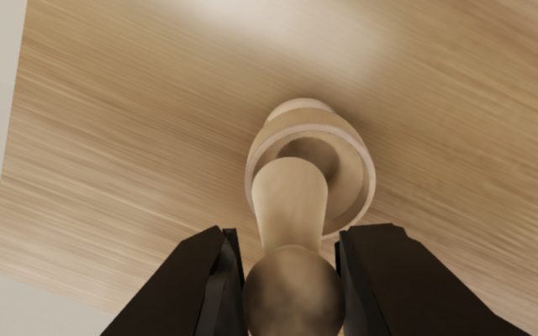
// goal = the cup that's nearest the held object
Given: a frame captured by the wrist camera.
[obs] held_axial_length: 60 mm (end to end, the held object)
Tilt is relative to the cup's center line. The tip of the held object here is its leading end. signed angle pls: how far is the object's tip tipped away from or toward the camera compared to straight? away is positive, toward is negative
+2°

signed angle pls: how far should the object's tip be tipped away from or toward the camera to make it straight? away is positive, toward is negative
-2°

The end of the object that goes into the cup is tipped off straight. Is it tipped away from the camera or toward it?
away

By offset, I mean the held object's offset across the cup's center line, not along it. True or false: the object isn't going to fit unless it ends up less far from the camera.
False

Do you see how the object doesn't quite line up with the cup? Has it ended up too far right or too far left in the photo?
It's ended up too far left.

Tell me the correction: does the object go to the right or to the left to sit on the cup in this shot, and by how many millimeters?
To the right, 7.1 millimeters
